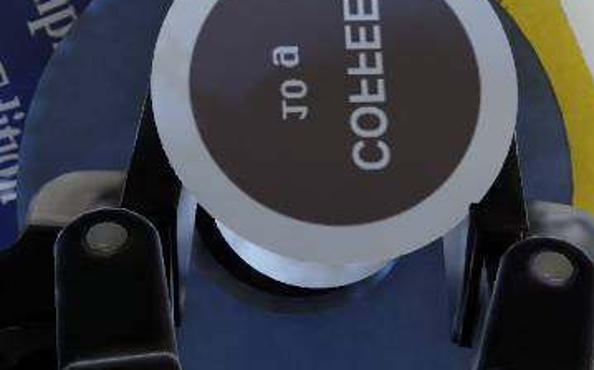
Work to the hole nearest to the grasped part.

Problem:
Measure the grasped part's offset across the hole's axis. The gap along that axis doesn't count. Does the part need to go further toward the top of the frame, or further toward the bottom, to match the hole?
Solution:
Further toward the bottom
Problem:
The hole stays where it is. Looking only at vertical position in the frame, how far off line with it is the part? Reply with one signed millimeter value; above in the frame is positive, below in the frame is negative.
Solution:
+1.7 mm
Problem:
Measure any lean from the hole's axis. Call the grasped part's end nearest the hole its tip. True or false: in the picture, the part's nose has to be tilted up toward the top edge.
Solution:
True
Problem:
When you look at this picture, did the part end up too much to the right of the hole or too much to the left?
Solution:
right
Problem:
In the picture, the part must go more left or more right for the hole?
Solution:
More left
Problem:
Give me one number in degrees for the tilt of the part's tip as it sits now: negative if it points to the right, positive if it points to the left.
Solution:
+3°
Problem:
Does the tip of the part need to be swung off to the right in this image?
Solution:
Yes.
